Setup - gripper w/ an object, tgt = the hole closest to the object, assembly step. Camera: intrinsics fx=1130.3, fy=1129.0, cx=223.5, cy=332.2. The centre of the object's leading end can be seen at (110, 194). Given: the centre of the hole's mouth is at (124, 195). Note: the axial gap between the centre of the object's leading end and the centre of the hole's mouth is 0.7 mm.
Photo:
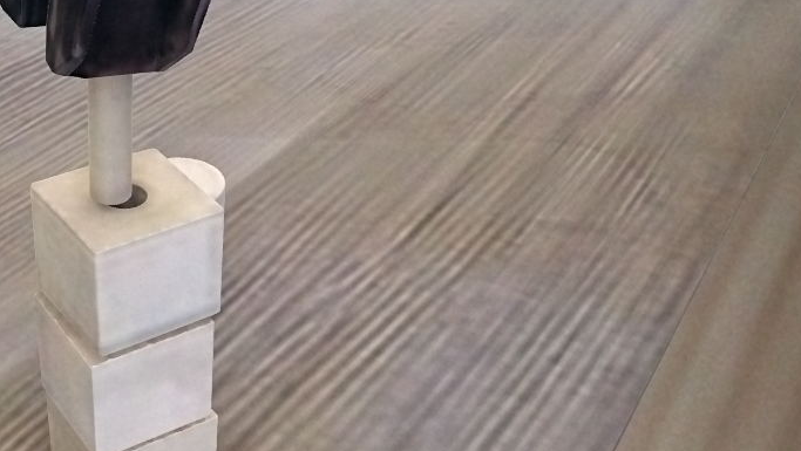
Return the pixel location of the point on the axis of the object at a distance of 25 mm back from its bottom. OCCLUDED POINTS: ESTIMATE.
(110, 83)
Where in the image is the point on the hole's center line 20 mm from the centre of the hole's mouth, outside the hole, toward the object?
(122, 108)
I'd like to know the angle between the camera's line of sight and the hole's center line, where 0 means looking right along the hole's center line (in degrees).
58°
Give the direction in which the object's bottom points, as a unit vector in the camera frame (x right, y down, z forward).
[-0.06, 0.77, 0.64]
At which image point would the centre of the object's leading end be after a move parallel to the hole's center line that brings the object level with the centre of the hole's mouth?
(110, 197)
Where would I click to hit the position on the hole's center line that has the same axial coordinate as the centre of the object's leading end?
(124, 192)
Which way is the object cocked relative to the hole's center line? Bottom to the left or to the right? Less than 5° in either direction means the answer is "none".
none
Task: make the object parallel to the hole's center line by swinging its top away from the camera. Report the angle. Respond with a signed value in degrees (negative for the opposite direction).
0
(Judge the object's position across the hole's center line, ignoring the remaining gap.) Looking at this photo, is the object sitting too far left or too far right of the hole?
It's sitting too far left.
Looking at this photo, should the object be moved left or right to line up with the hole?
It should be moved right.
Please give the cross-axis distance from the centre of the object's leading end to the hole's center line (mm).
3 mm
